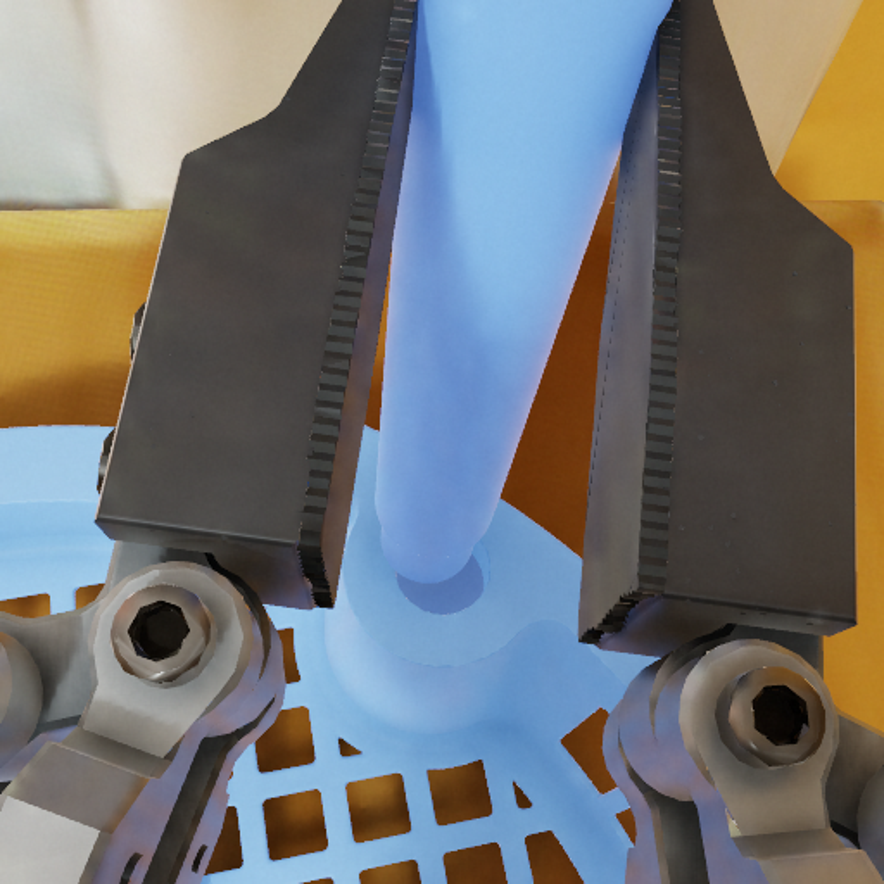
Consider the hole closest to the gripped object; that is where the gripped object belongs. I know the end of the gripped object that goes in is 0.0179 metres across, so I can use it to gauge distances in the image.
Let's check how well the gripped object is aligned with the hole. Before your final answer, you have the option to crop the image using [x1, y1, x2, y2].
[230, 350, 550, 670]
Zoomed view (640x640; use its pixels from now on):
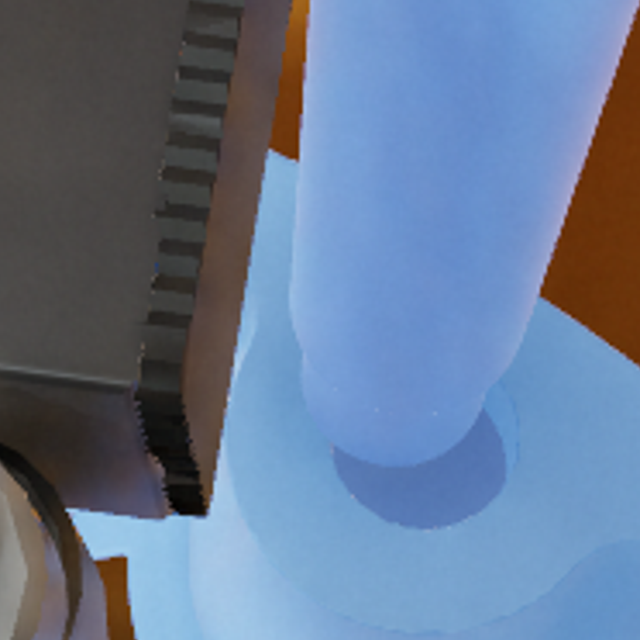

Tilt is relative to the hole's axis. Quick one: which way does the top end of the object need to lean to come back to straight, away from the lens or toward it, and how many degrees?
Toward the lens, 3°

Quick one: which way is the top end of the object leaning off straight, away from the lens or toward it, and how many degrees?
Away from the lens, 3°

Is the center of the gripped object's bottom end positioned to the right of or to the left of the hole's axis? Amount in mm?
left, 4.0 mm

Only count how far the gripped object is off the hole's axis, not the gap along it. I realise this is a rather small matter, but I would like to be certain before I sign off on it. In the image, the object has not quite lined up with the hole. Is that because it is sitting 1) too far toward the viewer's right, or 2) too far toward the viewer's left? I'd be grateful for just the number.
2

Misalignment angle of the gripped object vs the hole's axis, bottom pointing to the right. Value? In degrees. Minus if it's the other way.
-1

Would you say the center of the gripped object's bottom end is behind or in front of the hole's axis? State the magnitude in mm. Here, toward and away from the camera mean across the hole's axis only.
behind, 3.6 mm

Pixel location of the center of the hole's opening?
(424, 433)

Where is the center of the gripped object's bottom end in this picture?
(392, 380)

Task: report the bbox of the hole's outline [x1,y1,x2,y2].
[329, 342, 518, 528]

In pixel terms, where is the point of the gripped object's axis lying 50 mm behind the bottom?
(439, 152)

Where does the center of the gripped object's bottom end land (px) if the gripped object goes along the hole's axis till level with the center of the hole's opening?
(391, 391)

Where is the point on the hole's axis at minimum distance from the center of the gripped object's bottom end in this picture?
(426, 423)
